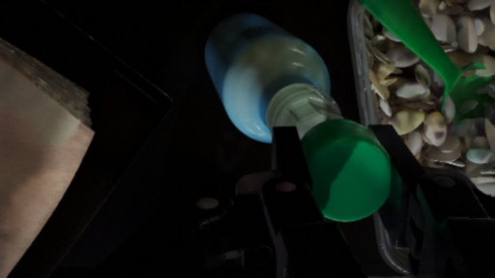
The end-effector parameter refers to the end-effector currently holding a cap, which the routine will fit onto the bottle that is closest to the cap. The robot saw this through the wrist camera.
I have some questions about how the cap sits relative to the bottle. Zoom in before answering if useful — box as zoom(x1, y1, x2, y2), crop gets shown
zoom(250, 80, 400, 230)
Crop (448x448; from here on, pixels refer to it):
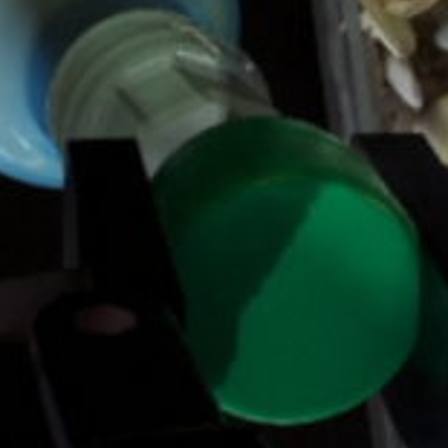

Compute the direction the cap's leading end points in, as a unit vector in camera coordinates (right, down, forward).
[-0.03, -0.29, 0.96]

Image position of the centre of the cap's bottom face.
[256, 235]

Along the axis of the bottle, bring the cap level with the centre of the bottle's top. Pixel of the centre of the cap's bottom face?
[220, 193]

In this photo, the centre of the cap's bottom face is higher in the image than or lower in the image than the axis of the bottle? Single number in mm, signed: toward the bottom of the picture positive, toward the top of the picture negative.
1.4

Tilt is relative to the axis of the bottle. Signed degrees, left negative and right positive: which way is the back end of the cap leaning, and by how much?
-7°

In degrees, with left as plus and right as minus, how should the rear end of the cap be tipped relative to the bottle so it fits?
-7°

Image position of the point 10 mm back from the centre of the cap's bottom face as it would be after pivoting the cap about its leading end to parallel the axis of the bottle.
[289, 273]

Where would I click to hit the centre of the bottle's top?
[210, 182]

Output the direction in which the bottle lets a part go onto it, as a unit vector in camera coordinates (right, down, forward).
[-0.16, -0.32, 0.93]

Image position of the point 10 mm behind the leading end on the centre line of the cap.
[276, 269]
